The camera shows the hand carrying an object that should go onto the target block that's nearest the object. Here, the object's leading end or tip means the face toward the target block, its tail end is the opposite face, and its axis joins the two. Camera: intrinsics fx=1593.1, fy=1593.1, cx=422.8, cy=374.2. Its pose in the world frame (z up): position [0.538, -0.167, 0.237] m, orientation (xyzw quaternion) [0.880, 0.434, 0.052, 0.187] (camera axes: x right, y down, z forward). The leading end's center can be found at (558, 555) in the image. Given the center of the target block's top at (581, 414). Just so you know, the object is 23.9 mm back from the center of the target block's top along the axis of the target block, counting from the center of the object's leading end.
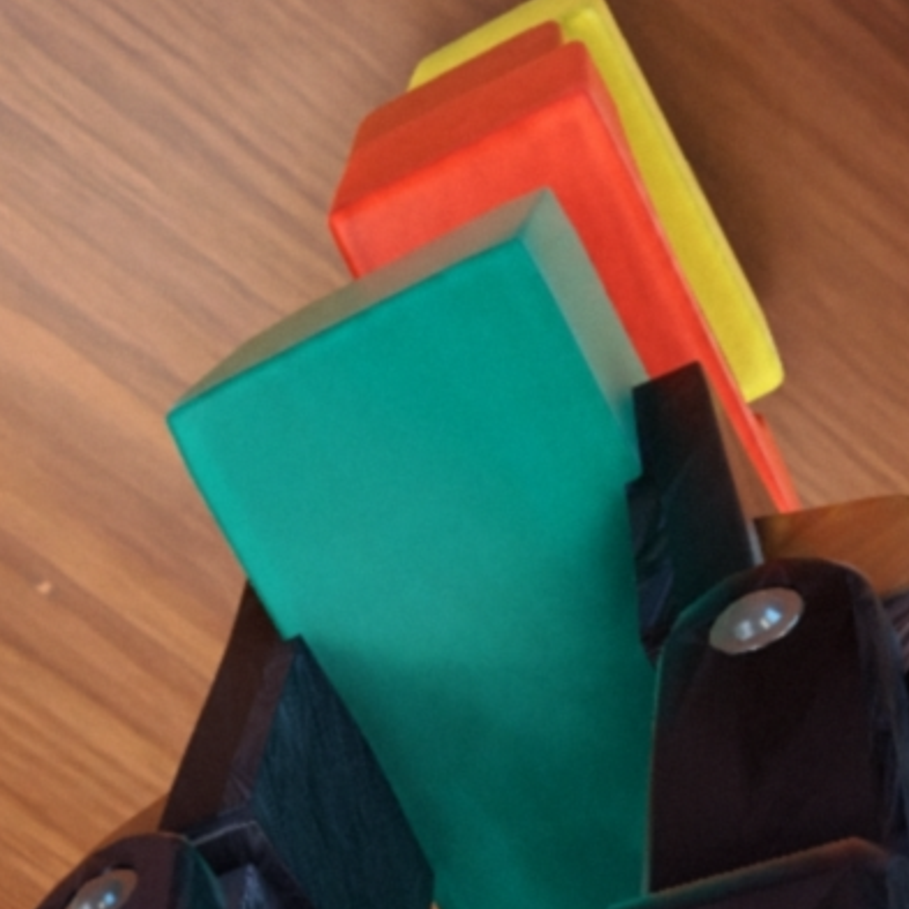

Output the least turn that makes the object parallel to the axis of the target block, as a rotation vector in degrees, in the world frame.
[2, 9, 0]
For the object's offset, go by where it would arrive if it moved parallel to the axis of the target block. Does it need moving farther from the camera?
No.
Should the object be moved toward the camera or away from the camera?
toward the camera
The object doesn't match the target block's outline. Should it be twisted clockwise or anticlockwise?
clockwise
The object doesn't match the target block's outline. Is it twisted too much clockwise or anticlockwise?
anticlockwise
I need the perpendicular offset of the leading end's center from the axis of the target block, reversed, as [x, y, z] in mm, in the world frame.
[-1.0, 3.9, 0.0]
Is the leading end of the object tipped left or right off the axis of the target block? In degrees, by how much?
3.4° right
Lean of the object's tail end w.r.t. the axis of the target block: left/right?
left
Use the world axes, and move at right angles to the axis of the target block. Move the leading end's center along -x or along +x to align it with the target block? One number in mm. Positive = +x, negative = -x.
-1.0
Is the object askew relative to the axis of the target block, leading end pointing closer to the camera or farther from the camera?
farther
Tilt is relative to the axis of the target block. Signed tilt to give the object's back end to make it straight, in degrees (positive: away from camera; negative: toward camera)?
+8.1°
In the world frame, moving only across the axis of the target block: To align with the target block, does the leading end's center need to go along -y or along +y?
+y
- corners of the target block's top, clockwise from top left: (312, 220), (591, 85), (831, 595), (573, 695)
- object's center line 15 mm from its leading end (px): (547, 621)
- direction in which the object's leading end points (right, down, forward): [0.14, -0.24, 0.96]
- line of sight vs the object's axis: 20.7°
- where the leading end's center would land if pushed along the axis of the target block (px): (556, 442)
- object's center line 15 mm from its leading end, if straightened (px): (559, 645)
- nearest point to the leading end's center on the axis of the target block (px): (587, 523)
